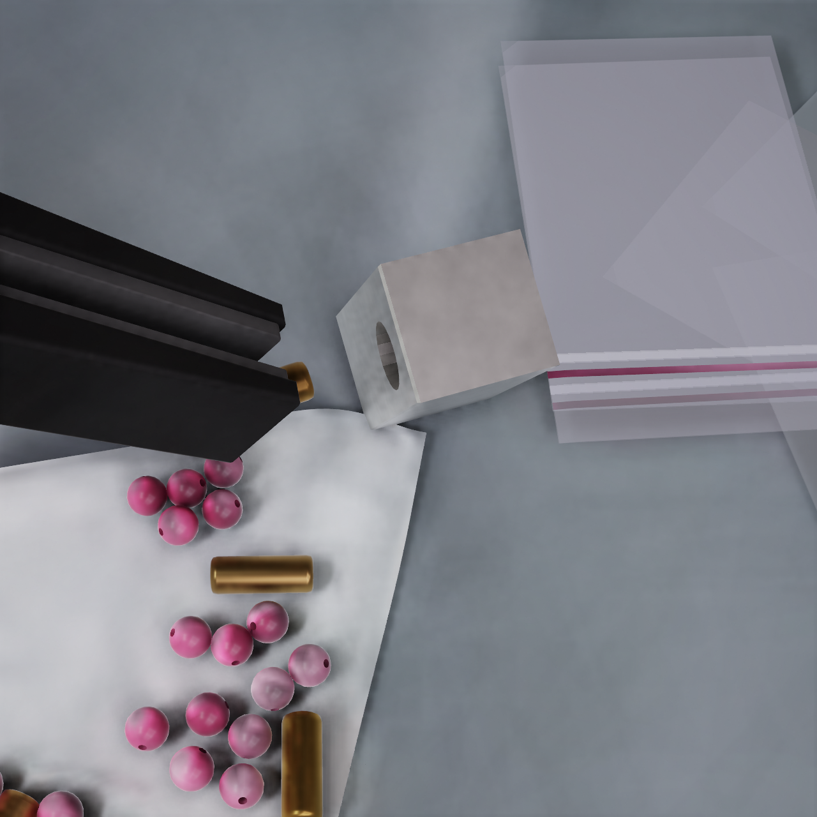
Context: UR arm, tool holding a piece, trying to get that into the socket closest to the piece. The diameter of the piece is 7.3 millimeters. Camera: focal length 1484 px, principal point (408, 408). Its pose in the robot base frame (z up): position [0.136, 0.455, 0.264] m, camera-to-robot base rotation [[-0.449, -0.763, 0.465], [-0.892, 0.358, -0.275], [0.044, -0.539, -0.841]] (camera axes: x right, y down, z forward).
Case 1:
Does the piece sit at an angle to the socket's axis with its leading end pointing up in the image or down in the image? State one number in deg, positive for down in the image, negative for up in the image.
-3
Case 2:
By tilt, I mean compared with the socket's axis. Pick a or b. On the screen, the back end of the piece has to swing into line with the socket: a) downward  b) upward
b
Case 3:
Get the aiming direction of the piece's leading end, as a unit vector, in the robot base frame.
[-0.11, -0.99, 0.07]
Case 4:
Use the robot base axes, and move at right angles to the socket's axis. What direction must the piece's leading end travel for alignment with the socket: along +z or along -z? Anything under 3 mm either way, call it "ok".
ok
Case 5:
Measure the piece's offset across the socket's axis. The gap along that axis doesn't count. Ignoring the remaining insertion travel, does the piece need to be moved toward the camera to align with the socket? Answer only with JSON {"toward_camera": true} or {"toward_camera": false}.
{"toward_camera": false}
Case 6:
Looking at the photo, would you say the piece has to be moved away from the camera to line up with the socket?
Yes
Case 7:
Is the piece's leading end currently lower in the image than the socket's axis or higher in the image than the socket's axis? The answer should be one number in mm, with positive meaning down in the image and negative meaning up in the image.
+0.4
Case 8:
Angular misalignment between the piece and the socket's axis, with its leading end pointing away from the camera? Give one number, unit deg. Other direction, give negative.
-3
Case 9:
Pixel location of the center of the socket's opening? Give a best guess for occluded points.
(387, 355)
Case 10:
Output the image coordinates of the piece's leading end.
(309, 378)
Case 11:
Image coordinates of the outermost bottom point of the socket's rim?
(396, 390)
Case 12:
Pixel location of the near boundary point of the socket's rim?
(394, 353)
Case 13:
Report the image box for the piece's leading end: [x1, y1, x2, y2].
[302, 359, 316, 397]
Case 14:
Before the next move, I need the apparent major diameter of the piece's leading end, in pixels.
40 px
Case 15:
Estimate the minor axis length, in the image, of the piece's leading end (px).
4 px
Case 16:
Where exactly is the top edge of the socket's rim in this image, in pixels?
(378, 321)
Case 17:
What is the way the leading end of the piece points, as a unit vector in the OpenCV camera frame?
[0.94, -0.31, 0.16]
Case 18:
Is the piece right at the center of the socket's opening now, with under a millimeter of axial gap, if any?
No
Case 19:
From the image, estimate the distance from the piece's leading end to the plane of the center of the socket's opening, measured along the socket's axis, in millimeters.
15.6 mm
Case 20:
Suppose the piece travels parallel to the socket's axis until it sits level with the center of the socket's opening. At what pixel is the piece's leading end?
(391, 356)
